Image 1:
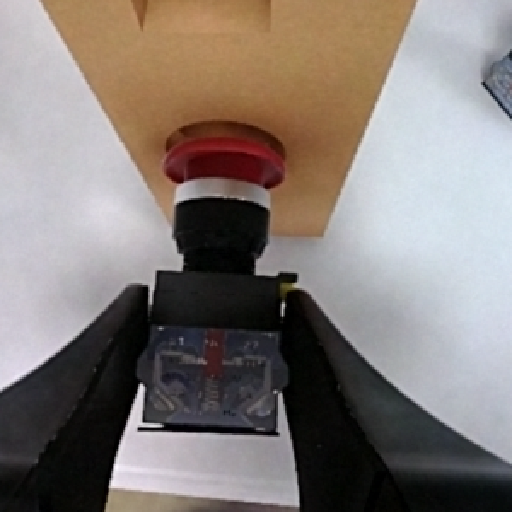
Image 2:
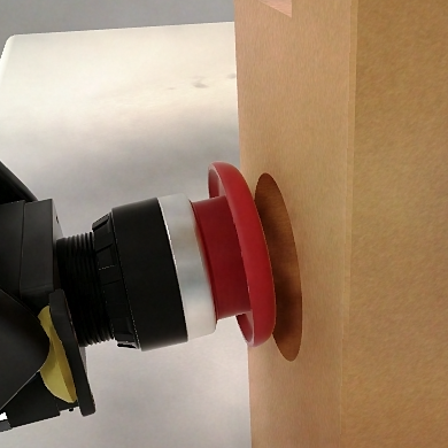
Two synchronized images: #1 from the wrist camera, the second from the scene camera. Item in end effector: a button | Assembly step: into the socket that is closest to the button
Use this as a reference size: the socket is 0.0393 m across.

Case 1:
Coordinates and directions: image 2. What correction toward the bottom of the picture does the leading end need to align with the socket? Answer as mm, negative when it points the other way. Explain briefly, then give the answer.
Leading end at [256, 248], socket at [275, 266]
Gap along the axis ≈ 3.9 mm
Pushed straight in, it lands at [275, 245]
Its miss has a component of 20.4 px toward the top of the picture
Scale that way ≈ 4.84 px/mm
Offset = 20.4 / 4.84 = 4.2 mm
=> 4.2
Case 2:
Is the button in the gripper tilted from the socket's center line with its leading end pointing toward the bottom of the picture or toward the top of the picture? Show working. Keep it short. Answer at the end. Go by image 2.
Leading end at [256, 248]
30 mm back along its center line: [109, 282]
If it were straight, that would be at [107, 268]
The difference has a component of 13.8 px toward the bottom of the picture
At about 5.13 px/mm, that's 13.8 / 5.13 = 2.7 mm
Its tail end leans asin(2.7 / 30) = 5° that way, so its leading end points toward the top of the picture
=> up
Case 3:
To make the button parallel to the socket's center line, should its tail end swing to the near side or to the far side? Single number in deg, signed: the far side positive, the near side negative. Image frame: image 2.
-2
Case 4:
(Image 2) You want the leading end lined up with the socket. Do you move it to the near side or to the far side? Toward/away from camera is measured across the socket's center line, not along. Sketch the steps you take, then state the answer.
Image 2: leading end at [256, 248], socket at [275, 266]
Image 1: leading end at [225, 157], socket at [225, 154]
Let g be the gap along the axis, d the offset away from image 2's camera, and s the offset downward in image 2
s ≈ -4.2 mm
In image 2 it looks 3.2 mm out along the axis: 0.98 g + 0.22 d = 3.2
In image 1 it looks 0.0 mm across the axis (right is positive): -0.81 d + 0.58 s = 0.0
Solving: g = 3.9 mm, d = -3.0 mm
=> far side
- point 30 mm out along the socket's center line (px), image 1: [218, 241]
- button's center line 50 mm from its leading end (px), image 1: [215, 322]
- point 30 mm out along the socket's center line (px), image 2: [130, 286]
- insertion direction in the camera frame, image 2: [0.97, -0.12, 0.22]
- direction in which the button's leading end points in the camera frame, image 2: [0.96, -0.21, 0.19]
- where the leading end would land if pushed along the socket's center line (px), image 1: [226, 146]
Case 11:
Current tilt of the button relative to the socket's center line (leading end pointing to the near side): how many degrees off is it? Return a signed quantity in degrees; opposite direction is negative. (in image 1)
5
